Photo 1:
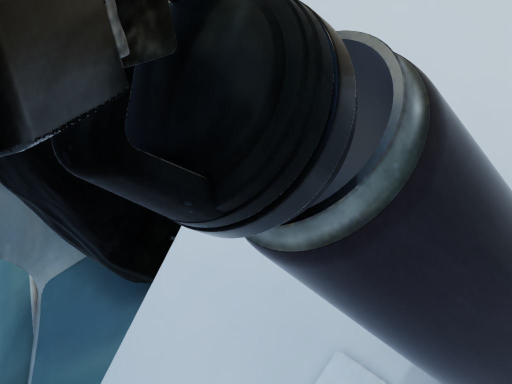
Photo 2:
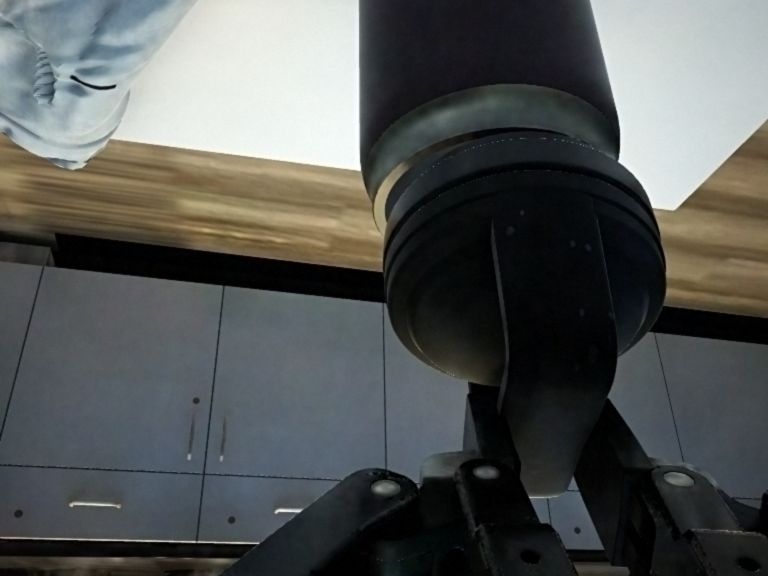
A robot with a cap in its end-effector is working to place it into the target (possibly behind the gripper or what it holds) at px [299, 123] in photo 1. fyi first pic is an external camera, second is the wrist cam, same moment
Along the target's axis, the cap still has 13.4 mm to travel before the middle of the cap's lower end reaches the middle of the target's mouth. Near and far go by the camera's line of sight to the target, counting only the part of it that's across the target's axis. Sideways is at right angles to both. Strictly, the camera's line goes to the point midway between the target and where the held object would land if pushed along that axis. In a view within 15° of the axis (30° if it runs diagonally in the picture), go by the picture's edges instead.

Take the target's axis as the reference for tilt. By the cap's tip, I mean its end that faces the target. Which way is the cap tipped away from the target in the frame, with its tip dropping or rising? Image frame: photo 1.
rising
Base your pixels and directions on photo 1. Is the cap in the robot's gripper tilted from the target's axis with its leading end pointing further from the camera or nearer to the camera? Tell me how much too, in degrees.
further, 10.5°
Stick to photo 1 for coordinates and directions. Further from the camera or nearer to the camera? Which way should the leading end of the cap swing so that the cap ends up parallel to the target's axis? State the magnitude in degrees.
nearer, 10.5°
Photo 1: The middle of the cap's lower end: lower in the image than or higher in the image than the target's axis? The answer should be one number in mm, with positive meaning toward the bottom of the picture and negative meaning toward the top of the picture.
+9.3
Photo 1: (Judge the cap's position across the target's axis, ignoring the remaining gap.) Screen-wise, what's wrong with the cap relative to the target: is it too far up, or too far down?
It's too far down on the screen.
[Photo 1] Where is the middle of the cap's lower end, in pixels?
[262, 127]
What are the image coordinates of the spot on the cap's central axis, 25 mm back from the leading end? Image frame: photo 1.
[214, 100]
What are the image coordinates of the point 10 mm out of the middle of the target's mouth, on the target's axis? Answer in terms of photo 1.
[283, 107]
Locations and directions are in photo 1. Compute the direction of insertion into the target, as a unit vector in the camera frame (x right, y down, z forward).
[0.57, 0.47, 0.68]
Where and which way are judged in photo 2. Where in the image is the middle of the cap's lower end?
[512, 227]
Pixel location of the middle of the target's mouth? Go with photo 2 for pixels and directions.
[493, 208]
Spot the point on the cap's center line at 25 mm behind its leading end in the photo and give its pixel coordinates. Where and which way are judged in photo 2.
[520, 289]
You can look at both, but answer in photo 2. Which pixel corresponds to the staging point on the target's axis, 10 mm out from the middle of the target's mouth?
[496, 234]
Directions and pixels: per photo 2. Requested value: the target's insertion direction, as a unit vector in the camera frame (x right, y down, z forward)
[-0.02, -0.88, 0.48]
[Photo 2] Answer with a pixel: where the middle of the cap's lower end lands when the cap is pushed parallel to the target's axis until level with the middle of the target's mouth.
[508, 191]
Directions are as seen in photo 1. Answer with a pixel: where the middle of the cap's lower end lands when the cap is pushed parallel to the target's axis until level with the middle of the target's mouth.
[284, 148]
